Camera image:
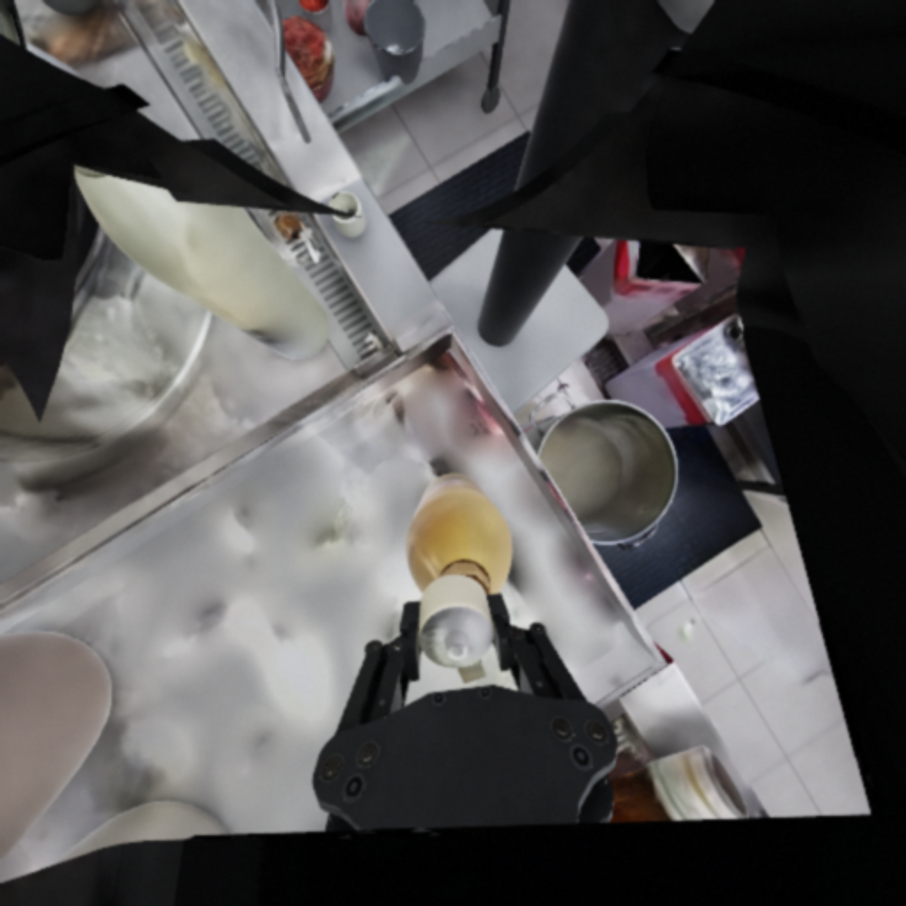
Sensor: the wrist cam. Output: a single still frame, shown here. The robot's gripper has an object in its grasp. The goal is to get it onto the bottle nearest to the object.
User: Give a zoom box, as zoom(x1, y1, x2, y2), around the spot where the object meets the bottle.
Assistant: zoom(370, 510, 550, 690)
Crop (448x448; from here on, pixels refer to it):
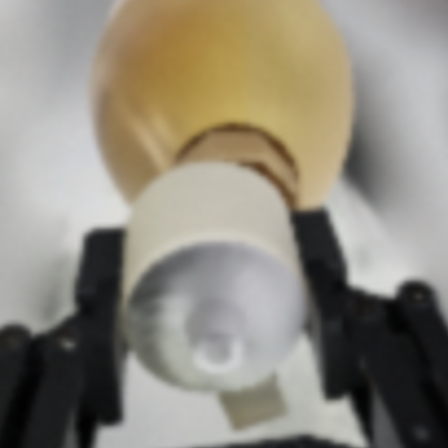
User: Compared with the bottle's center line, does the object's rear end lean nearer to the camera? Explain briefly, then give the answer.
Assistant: Leading end at (208, 231)
30 mm back along its center line: (217, 348)
If it were straight, that would be at (215, 318)
The difference has a component of 31.8 px further from the camera
At about 5.46 px/mm, that's 31.8 / 5.46 = 5.8 mm
Its rear end leans asin(5.8 / 30) = 11° that way, so its leading end points nearer to the camera
=> No
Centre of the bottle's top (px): (236, 218)
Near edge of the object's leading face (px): (199, 157)
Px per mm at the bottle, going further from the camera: 4.3
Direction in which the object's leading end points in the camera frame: [-0.05, -0.21, 0.98]
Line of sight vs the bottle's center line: 27 deg
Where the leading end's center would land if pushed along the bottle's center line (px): (207, 220)
